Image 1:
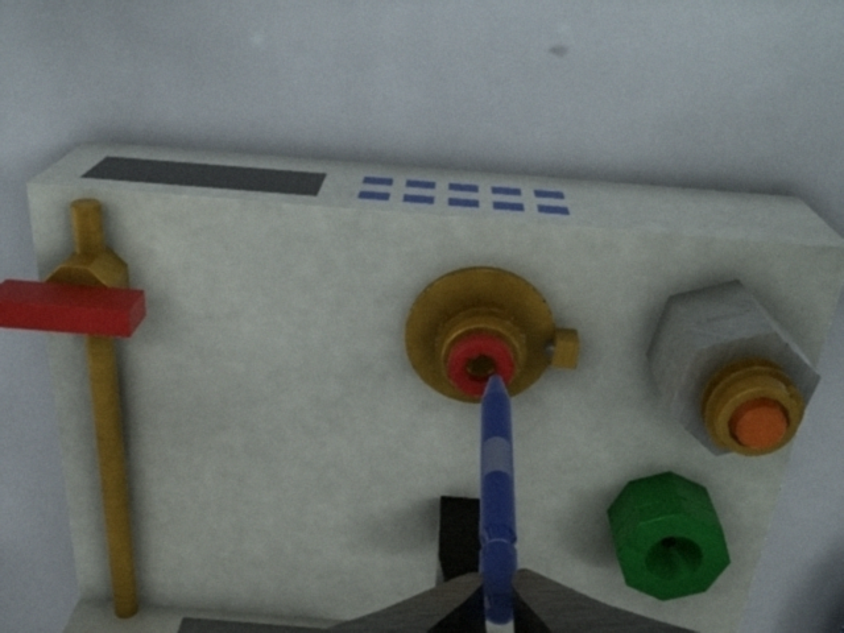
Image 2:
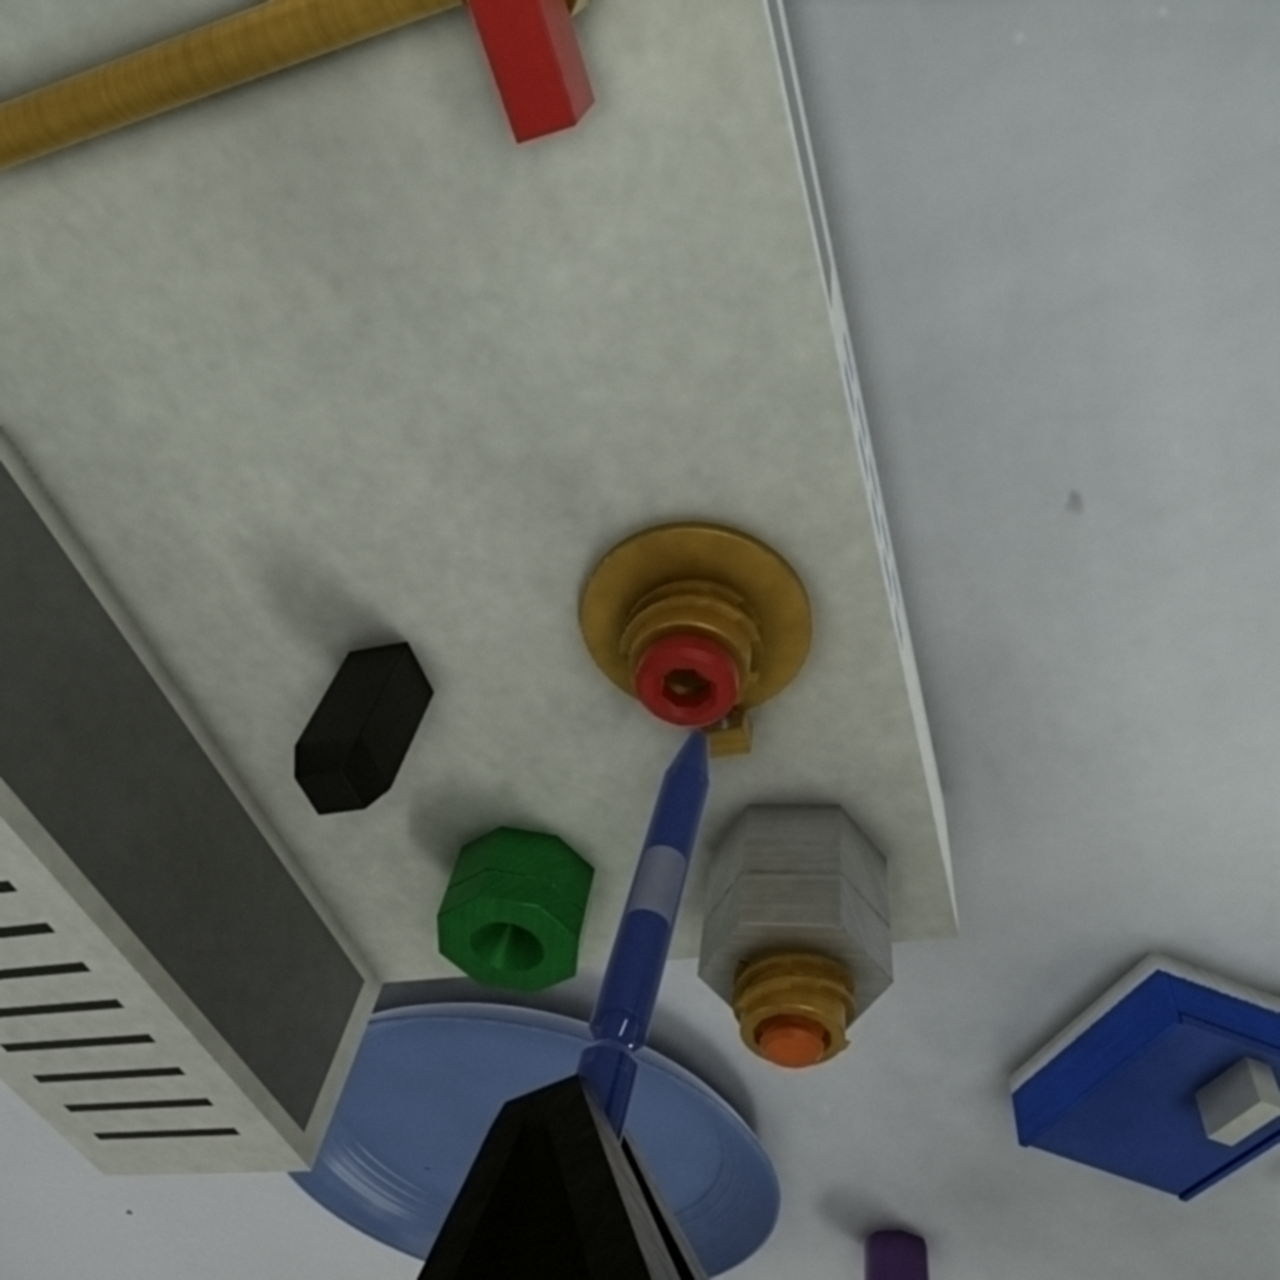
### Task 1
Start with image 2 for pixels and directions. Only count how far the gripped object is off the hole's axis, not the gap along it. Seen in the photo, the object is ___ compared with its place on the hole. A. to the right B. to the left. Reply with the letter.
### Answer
A
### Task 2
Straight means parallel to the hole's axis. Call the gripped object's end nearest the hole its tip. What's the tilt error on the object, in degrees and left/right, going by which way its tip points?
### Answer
5.0° right
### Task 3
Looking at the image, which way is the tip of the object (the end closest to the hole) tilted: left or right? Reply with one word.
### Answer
right
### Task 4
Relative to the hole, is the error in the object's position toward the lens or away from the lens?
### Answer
Away from the lens
